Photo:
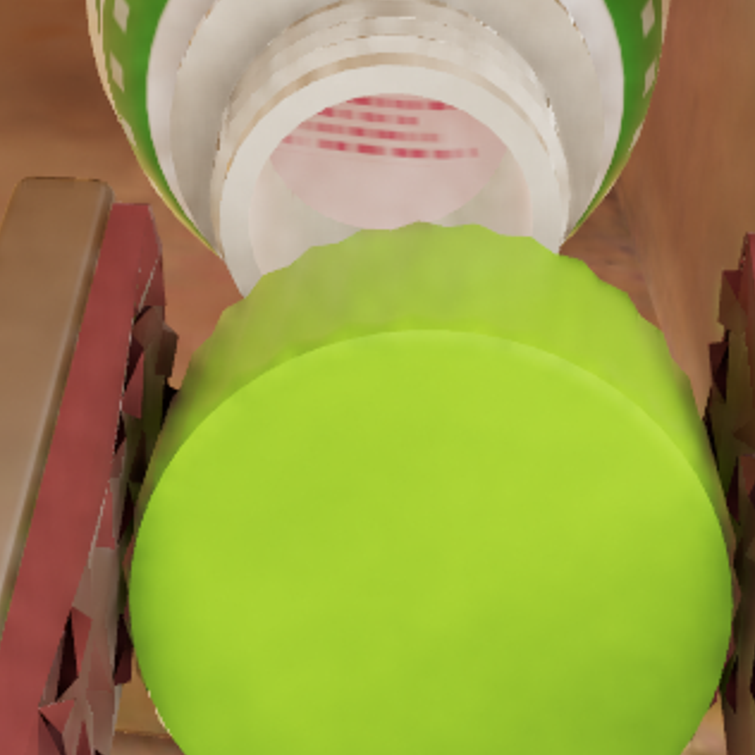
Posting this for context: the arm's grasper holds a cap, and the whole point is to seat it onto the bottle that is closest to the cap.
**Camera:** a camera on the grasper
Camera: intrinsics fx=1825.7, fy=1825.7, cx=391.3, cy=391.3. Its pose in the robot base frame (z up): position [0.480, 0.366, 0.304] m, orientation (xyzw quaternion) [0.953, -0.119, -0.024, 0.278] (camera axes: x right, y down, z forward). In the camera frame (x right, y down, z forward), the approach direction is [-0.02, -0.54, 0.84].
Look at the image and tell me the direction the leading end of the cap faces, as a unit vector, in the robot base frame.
[0.00, -0.22, -0.98]
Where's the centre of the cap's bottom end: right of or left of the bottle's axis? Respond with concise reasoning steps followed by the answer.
Leading end at (433, 487), bottle at (391, 225)
Gap along the axis ≈ 32.5 mm
Pushed straight on, it lands at (416, 226)
Its miss has a component of 24.7 px right
Scale that way ≈ 13.82 px/mm
Offset = 24.7 / 13.82 = 1.8 mm
Final answer: right
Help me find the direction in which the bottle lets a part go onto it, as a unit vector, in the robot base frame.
[0.00, 0.00, -1.00]
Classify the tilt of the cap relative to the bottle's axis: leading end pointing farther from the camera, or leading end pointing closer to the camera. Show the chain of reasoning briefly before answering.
Leading end at (433, 487)
10 mm back along its center line: (431, 562)
If it were straight, that would be at (441, 597)
The difference has a component of 32.0 px closer to the camera
At about 15.0 px/mm, that's 32.0 / 15.0 = 2.1 mm
Its back end leans asin(2.1 / 10) = 12° that way, so its leading end points farther from the camera
Final answer: farther
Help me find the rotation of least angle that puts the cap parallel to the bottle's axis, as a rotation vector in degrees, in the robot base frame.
[13, 0, 0]
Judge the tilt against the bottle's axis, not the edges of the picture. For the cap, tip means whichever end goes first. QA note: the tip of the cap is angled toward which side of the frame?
Right
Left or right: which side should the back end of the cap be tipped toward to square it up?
Right
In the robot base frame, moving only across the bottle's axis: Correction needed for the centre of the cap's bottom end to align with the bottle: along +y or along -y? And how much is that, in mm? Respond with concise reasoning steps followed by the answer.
Move right ≈ -1.8 mm, along [0.98, -0.19, 0.00]
Move farther from the camera ≈ -0.2 mm, along [-0.19, -0.98, 0.00]
y: -1.8 × -0.19 + -0.2 × -0.98 = 0.5 mm
Final answer: 0.5 mm +y
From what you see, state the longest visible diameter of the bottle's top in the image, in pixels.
344
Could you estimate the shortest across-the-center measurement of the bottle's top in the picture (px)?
302
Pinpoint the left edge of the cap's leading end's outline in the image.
(161, 497)
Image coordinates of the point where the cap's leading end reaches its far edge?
(443, 727)
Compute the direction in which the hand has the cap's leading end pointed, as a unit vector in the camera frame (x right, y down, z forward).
[0.04, -0.35, 0.94]
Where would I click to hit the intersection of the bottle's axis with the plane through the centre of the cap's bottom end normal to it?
(402, 486)
